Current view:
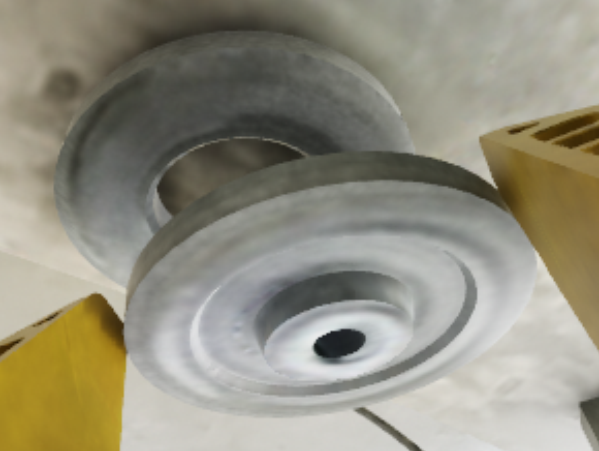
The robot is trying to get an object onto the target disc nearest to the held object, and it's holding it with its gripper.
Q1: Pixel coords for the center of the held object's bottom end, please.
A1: x=328, y=294

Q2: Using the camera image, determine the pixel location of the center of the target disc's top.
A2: x=241, y=210

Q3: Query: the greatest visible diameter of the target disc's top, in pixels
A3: 345

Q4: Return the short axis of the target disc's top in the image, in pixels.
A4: 244

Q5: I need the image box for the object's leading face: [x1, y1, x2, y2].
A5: [125, 150, 520, 388]

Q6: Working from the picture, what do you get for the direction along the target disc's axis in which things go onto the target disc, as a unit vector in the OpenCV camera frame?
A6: [-0.09, -0.58, 0.81]

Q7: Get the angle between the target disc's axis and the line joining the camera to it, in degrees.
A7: 46.3

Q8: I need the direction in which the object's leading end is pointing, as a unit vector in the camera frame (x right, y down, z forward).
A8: [-0.13, -0.62, 0.77]

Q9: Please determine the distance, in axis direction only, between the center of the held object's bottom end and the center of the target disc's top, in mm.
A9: 24.9

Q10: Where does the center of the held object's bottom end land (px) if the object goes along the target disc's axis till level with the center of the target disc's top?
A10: x=313, y=219

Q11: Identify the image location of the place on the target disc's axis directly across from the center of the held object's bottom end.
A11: x=246, y=286

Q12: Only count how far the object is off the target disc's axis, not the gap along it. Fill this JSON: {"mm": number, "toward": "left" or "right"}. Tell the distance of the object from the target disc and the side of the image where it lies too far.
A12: {"mm": 19.5, "toward": "right"}

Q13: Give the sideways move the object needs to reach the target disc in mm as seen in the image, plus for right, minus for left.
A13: -19.5 mm

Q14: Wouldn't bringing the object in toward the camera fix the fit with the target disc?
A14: Yes

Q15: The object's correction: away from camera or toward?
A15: Toward the camera.
